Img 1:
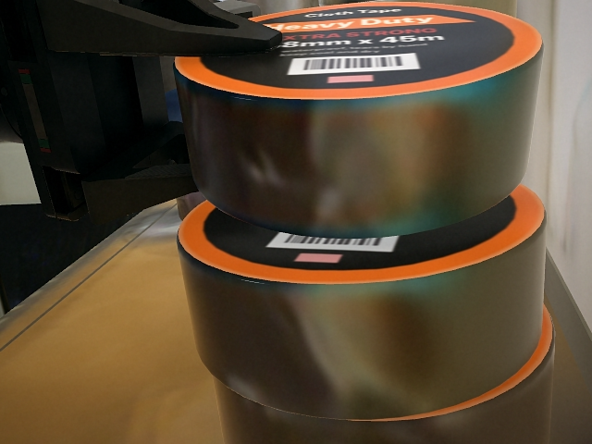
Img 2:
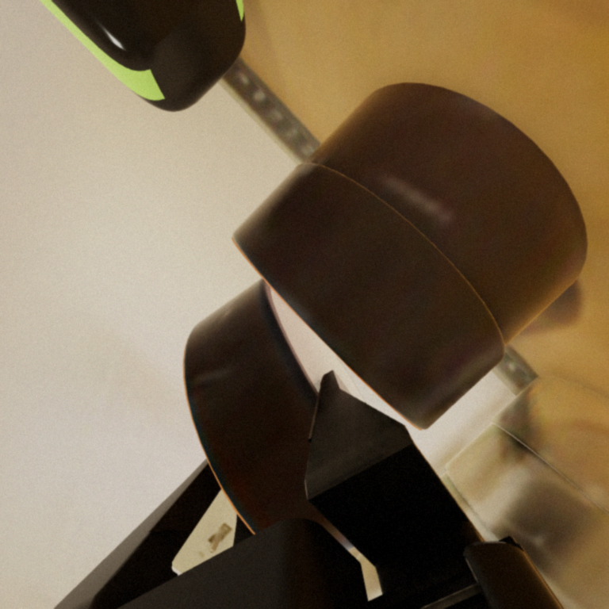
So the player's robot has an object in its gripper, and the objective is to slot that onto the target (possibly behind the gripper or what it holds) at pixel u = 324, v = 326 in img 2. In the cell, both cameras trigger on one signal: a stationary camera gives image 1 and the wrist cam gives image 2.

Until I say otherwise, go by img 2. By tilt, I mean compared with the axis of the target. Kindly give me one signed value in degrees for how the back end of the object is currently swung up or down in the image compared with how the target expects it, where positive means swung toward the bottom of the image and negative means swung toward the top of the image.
-11°
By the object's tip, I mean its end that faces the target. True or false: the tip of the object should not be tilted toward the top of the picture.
False
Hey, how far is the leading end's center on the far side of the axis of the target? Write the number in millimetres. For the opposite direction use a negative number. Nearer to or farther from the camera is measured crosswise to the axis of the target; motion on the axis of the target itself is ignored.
5.3
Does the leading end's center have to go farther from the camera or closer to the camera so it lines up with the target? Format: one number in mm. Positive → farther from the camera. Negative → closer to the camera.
-5.3
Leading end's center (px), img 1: (354, 151)
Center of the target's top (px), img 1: (354, 205)
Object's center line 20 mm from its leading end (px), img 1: (352, 104)
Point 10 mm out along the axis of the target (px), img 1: (352, 180)
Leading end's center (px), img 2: (336, 375)
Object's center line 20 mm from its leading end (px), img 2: (305, 395)
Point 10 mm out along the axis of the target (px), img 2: (311, 339)
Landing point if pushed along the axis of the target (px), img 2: (355, 356)
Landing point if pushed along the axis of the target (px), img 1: (356, 187)
